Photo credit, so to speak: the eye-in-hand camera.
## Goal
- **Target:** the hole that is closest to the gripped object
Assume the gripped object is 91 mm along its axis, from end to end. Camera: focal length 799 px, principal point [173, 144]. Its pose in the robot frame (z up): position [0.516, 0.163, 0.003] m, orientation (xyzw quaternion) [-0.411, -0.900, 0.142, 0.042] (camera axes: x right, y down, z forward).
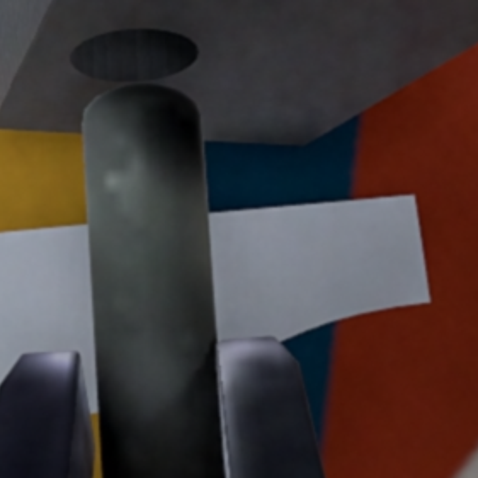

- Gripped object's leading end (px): [139, 84]
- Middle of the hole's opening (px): [134, 57]
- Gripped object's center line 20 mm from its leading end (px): [148, 238]
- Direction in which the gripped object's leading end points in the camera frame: [-0.07, -0.99, 0.11]
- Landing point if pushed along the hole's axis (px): [138, 62]
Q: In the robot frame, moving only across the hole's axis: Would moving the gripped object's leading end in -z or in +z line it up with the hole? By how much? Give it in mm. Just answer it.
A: 1.8 mm +z
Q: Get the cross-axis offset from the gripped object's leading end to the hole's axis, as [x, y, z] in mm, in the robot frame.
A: [0.2, -0.2, 1.8]
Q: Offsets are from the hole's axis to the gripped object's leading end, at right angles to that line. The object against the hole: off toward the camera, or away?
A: away
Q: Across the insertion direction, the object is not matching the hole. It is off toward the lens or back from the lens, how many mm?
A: Back from the lens, 1.8 mm.
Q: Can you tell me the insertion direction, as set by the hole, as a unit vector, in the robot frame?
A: [-0.71, -0.71, 0.00]
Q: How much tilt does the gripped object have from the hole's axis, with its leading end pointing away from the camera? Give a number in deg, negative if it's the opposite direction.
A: -10.6
